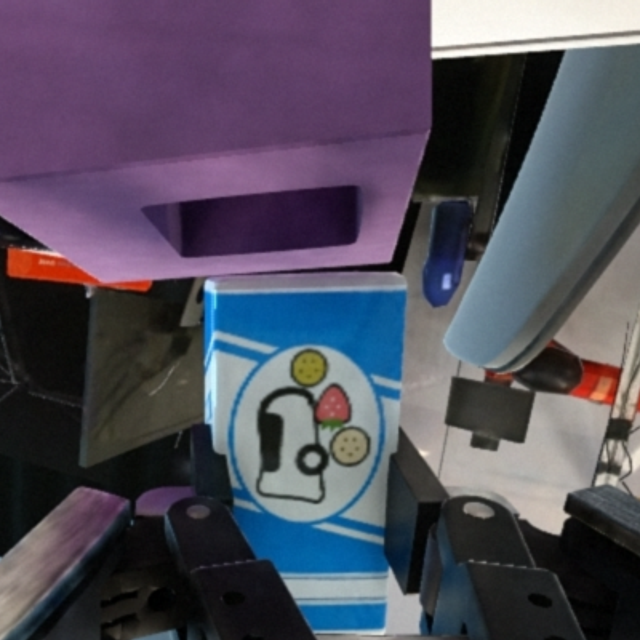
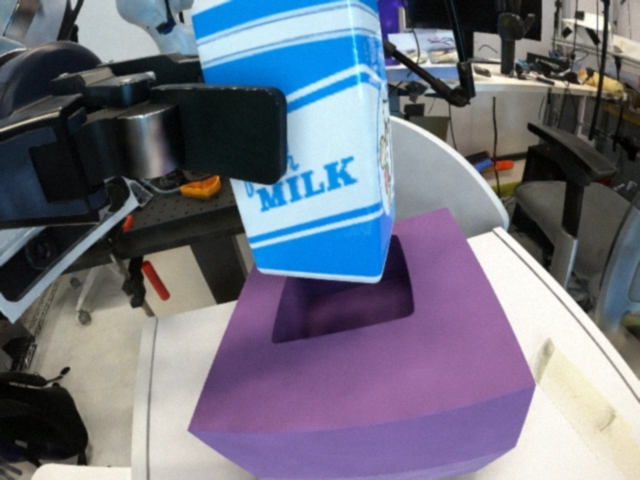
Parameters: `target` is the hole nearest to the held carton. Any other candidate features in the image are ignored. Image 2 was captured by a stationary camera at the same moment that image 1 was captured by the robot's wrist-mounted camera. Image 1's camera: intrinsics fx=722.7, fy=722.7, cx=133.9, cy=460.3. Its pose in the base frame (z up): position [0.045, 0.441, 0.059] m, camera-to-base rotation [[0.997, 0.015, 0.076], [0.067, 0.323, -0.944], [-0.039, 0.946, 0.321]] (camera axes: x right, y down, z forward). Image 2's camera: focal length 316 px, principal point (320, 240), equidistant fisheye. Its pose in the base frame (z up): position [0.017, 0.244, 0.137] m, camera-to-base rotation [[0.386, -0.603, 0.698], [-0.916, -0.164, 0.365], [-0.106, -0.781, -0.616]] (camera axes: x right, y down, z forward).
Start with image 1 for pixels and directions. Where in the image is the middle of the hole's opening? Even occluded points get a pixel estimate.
(258, 227)

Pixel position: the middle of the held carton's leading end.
(294, 274)

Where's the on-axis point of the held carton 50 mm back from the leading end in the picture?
(289, 490)

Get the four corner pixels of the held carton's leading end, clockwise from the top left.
(204, 276), (359, 271), (409, 272), (214, 278)

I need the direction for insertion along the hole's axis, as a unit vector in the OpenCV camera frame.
[-0.01, -1.00, -0.03]

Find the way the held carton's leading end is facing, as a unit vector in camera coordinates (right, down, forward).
[-0.03, -0.97, -0.26]

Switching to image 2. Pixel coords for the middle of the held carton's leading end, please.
(332, 244)

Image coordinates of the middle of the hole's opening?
(341, 283)

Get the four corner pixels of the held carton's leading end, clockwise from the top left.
(298, 215), (394, 217), (380, 286), (257, 275)

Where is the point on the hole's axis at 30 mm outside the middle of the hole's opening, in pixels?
(306, 205)

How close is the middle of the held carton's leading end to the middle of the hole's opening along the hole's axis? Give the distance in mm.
11.0 mm

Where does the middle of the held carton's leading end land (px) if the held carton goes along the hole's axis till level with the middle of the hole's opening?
(342, 269)

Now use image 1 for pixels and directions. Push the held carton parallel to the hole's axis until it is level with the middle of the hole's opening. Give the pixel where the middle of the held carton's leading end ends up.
(294, 224)

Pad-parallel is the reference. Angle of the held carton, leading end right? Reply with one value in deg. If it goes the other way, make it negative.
-1

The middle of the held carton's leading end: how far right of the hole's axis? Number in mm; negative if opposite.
7.8

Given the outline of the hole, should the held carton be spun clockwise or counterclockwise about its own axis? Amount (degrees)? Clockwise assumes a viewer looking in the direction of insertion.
counterclockwise, 13 degrees

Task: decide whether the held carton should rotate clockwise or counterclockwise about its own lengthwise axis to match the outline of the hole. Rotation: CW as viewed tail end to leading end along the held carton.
counterclockwise

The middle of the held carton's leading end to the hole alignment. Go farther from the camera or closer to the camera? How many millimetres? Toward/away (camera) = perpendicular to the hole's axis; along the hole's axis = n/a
farther, 0.2 mm

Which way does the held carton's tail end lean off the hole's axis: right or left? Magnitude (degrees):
left, 1 degree

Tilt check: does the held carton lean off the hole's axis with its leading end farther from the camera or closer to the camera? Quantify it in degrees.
closer, 13 degrees
